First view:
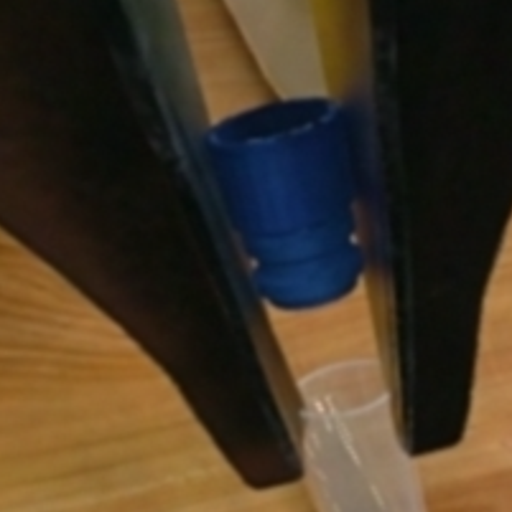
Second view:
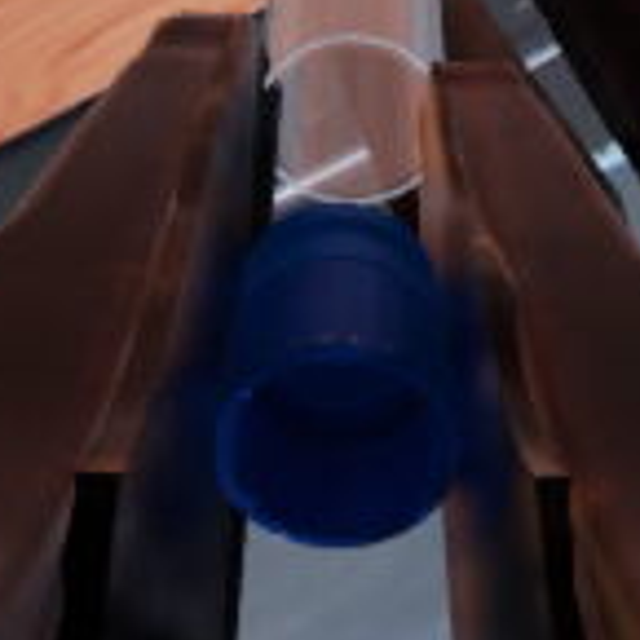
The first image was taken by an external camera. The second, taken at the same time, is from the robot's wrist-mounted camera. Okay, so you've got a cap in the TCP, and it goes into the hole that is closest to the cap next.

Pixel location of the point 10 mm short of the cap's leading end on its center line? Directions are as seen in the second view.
(337, 372)

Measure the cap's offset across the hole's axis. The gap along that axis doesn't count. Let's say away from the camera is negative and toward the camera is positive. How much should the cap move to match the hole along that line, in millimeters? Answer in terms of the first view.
-2.7 mm

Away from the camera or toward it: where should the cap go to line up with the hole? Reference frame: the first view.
Away from it

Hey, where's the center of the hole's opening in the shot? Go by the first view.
(343, 387)

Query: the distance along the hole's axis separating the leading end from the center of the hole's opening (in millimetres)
12.4

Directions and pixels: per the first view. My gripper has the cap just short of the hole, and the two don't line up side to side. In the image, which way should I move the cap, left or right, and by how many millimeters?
Right, 0.6 mm

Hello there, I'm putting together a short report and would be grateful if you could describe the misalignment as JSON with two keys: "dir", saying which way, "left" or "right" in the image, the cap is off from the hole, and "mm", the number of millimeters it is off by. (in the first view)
{"dir": "left", "mm": 0.6}

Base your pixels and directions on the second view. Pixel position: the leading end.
(339, 269)

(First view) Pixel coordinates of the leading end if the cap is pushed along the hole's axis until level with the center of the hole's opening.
(340, 399)

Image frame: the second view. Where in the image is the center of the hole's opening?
(351, 122)

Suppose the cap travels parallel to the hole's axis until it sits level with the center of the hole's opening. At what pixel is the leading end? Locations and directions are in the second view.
(341, 158)

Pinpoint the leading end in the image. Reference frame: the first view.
(313, 290)

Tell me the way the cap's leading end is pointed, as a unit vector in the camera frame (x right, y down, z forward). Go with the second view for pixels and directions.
[0.03, -0.41, 0.91]

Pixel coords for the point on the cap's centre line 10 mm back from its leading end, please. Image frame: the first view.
(289, 192)

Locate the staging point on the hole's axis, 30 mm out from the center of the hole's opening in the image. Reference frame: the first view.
(274, 101)

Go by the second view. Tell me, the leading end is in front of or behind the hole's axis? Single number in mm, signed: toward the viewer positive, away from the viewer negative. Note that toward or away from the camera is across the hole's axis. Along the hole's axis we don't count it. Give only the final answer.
-2.7

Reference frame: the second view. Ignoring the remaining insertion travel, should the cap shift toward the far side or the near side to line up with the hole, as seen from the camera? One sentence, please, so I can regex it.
It should shift toward the near side.
